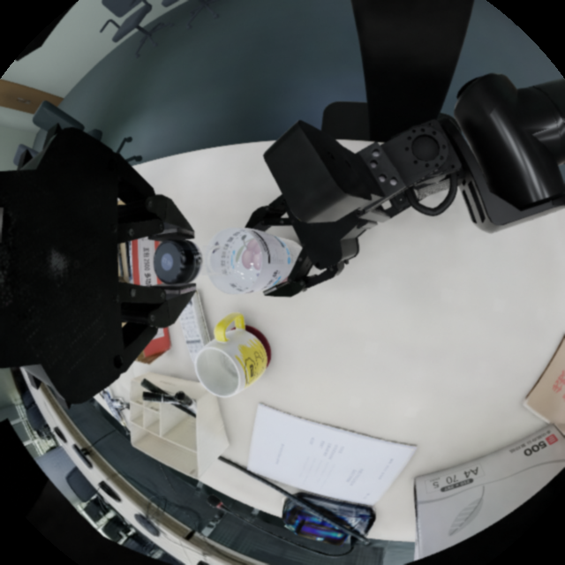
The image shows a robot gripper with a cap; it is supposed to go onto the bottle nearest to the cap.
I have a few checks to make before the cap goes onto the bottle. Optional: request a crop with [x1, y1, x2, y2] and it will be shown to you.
[140, 230, 240, 330]
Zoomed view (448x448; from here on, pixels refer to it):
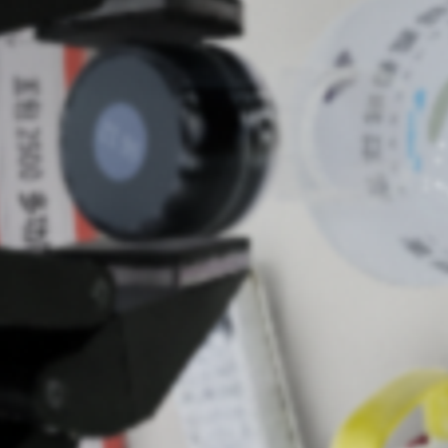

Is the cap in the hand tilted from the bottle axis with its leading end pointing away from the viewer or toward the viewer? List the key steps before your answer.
If it were straight, the cap would be seen about 43° from end-on
It's seen about 40° from end-on
Its back end leans 43 - 40 = 3° toward the viewer, so its leading end points away from the viewer
Final answer: away

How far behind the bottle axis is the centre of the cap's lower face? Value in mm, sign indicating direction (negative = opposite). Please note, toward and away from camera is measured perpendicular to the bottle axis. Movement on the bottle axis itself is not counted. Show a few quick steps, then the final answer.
Leading end at (204, 139), bottle at (298, 134)
Gap along the axis ≈ 23.2 mm
Pushed straight on, it lands at (291, 139)
Its miss has a component of 7.2 px away from the viewer
Scale that way ≈ 4.26 px/mm
Offset = 7.2 / 4.26 = 1.7 mm
Final answer: +1.7

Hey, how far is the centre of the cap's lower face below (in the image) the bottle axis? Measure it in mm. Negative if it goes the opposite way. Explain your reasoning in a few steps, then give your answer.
Leading end at (204, 139), bottle at (298, 134)
Gap along the axis ≈ 23.2 mm
Pushed straight on, it lands at (291, 139)
Its miss has a component of 4.6 px toward the bottom of the picture
Scale that way ≈ 5.54 px/mm
Offset = 4.6 / 5.54 = 0.8 mm
Final answer: +0.8

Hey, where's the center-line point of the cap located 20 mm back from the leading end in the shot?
(120, 141)

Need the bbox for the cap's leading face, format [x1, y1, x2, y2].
[135, 43, 281, 237]

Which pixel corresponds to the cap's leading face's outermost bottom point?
(205, 237)

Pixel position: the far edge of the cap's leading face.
(135, 140)

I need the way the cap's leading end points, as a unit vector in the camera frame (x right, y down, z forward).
[0.29, -0.08, 0.95]

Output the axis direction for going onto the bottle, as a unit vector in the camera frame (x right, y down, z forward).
[0.35, -0.08, 0.93]

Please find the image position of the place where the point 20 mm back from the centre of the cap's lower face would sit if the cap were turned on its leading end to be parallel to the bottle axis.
(115, 141)
